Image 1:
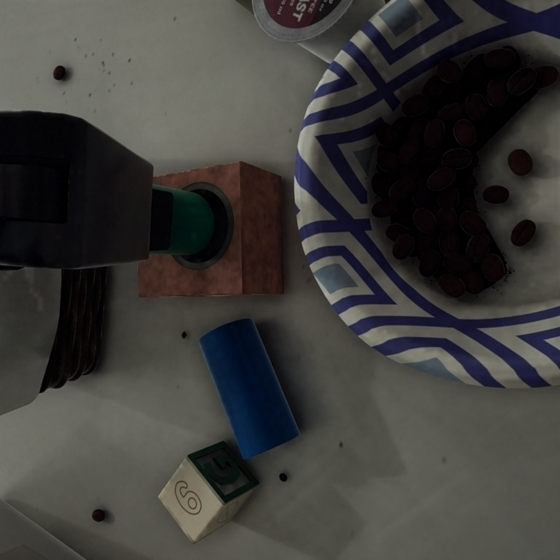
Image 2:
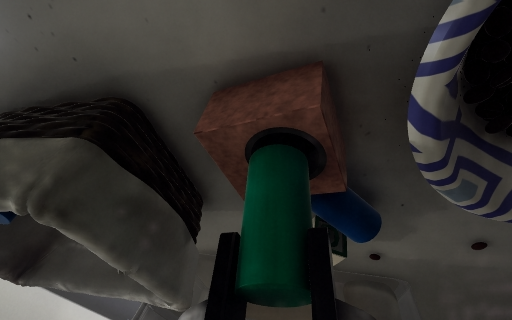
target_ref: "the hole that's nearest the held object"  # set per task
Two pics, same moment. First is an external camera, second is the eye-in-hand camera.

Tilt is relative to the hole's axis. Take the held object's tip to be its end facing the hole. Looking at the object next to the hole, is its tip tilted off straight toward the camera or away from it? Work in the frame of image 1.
Its tip is tilted off away from the camera.
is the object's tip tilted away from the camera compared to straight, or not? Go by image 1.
yes
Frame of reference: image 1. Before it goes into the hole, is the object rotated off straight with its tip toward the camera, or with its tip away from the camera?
It's rotated with its tip away from the camera.
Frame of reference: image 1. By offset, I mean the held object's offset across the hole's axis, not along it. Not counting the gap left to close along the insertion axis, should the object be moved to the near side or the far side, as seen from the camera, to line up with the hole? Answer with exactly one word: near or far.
near
